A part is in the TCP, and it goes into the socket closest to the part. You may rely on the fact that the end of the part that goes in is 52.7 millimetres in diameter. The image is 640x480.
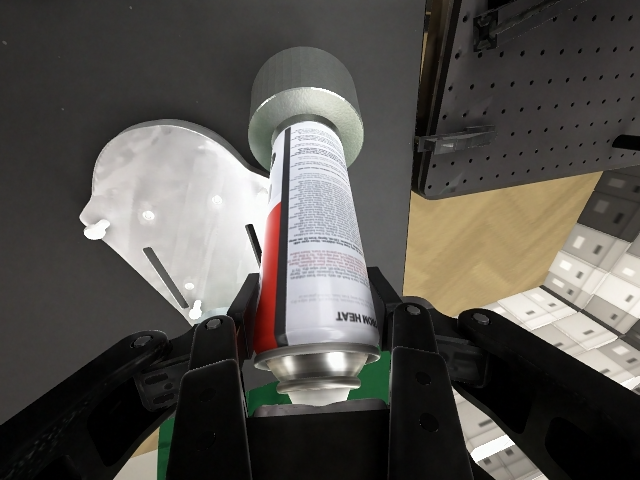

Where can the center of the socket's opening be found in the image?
(307, 145)
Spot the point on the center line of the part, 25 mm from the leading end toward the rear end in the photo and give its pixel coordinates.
(308, 175)
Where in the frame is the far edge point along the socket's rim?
(308, 170)
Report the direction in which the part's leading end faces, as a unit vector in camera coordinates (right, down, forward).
[-0.06, -0.82, 0.58]
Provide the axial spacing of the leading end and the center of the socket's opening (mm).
8
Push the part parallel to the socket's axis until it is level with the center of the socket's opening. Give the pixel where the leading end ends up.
(307, 146)
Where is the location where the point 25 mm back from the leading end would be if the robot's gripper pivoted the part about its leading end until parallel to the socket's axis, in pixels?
(309, 179)
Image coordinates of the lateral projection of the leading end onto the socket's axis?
(307, 153)
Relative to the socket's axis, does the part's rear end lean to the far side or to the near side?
Near side
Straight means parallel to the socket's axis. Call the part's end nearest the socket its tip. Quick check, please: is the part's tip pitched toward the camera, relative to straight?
No
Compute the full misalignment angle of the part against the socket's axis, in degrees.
10
